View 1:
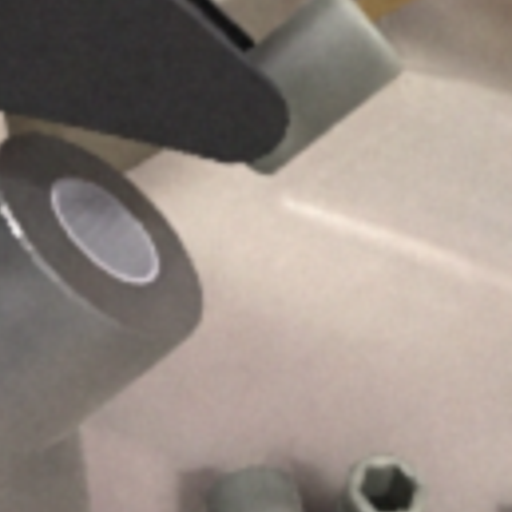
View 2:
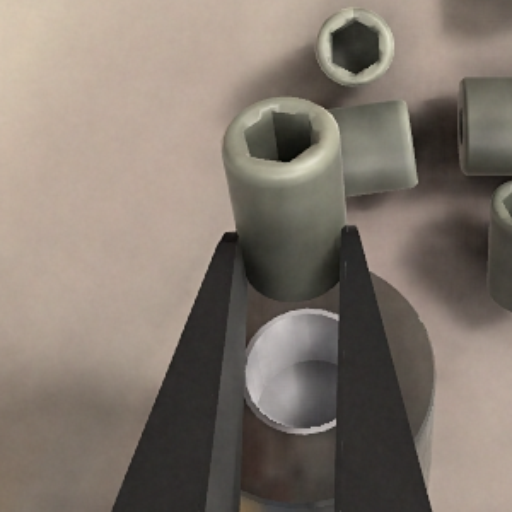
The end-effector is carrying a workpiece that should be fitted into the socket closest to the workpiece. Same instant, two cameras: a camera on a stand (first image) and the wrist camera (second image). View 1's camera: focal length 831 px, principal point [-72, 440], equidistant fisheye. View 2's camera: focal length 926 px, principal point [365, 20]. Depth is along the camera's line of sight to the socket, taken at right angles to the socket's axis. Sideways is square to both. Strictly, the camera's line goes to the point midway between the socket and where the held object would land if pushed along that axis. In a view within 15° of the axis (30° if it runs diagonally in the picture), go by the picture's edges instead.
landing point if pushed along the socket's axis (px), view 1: [125, 241]
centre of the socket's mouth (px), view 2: [305, 368]
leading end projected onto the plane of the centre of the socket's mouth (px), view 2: [307, 346]
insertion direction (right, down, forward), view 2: [0.02, 0.74, 0.67]
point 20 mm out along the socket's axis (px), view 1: [248, 87]
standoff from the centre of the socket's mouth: 15.4 mm
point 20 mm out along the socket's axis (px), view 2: [291, 256]
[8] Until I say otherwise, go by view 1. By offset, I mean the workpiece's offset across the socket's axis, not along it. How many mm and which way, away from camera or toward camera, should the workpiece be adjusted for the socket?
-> 1.0 mm toward the camera.
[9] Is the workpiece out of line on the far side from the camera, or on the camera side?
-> On the far side from the camera, 1.0 mm.
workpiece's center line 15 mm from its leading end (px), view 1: [357, 34]
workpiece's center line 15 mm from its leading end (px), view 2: [281, 146]
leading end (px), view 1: [232, 137]
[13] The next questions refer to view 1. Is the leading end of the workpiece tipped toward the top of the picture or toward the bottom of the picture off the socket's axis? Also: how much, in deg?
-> up, 4°
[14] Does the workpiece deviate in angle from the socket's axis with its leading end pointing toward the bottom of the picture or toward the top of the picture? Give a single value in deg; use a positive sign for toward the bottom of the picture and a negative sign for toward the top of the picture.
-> -4
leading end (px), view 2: [297, 262]
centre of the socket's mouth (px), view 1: [106, 228]
